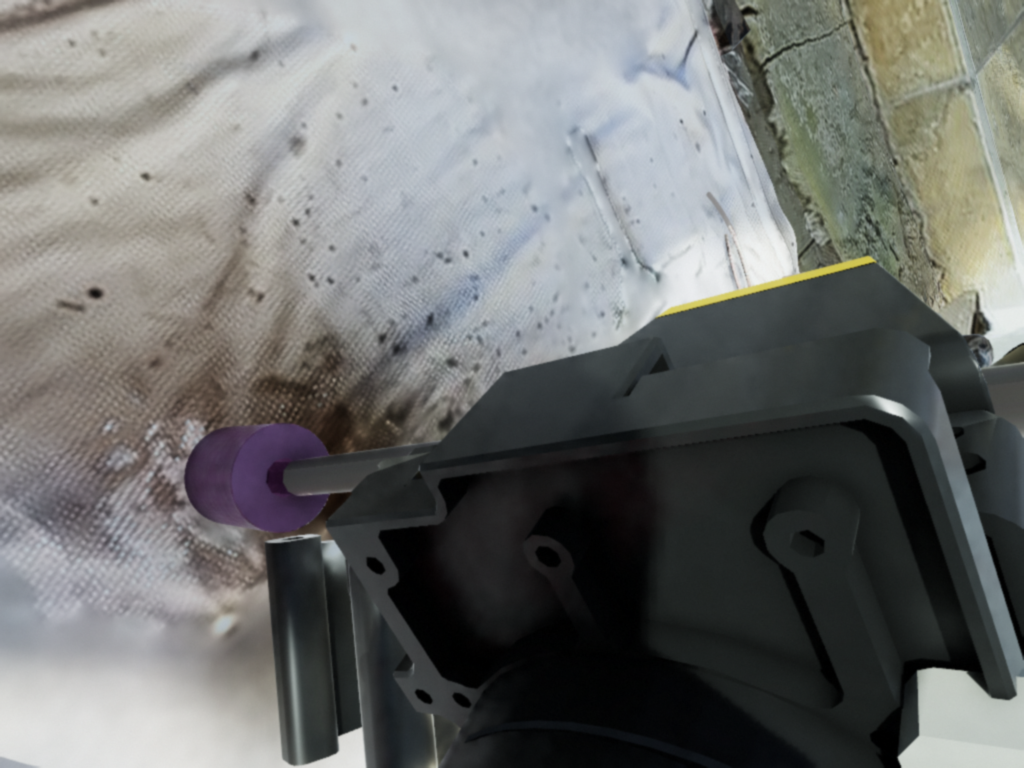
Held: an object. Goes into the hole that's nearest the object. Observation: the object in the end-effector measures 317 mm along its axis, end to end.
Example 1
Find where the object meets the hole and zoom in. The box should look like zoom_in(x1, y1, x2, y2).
zoom_in(240, 420, 360, 540)
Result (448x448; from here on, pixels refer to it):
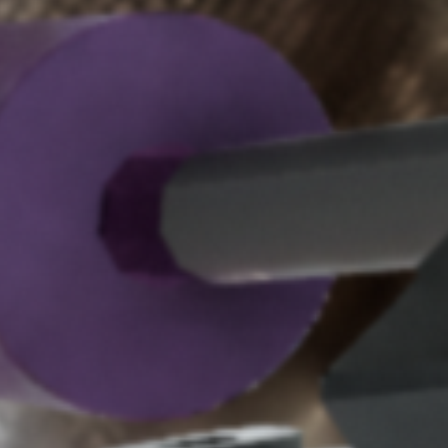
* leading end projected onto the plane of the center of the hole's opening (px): (196, 214)

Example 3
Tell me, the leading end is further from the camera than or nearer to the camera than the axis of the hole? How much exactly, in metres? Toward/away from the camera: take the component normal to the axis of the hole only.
0.003 m further

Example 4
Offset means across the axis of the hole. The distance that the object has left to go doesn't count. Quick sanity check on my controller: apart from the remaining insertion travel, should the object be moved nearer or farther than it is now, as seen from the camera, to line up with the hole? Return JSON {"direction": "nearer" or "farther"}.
{"direction": "nearer"}
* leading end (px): (208, 215)

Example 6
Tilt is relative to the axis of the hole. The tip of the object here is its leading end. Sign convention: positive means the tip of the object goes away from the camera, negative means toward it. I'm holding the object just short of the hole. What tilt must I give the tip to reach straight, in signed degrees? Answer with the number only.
6

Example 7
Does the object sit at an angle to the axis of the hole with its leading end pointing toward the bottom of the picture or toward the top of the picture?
down

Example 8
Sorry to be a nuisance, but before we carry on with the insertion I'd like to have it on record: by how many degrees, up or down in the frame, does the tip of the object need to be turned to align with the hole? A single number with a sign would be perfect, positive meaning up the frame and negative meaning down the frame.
+4°
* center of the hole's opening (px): (166, 215)

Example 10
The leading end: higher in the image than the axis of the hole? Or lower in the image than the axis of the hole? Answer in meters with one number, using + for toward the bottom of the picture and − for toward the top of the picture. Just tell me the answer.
0.000
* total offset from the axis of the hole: 0.003 m
